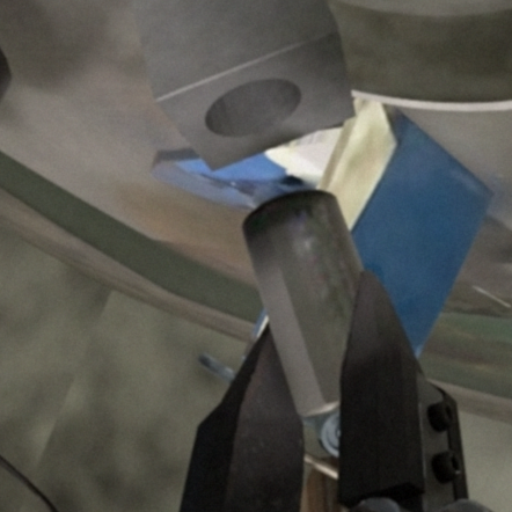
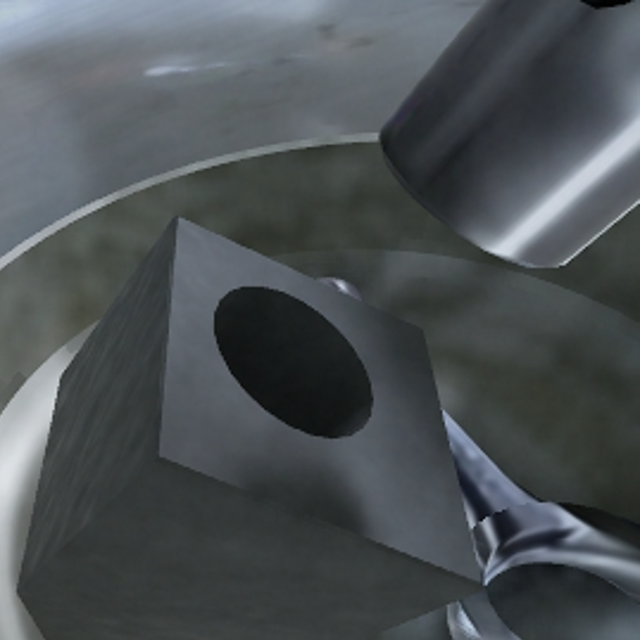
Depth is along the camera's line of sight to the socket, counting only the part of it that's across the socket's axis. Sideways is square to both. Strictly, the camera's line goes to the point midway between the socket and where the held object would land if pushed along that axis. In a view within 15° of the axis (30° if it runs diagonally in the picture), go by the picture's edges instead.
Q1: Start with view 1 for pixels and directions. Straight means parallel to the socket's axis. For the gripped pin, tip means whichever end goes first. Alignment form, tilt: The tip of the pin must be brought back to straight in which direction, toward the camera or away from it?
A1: The tip must be brought back 4° toward the camera.

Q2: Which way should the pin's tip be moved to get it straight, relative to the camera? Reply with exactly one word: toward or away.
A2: toward

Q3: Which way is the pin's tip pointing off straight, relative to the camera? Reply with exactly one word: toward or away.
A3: away
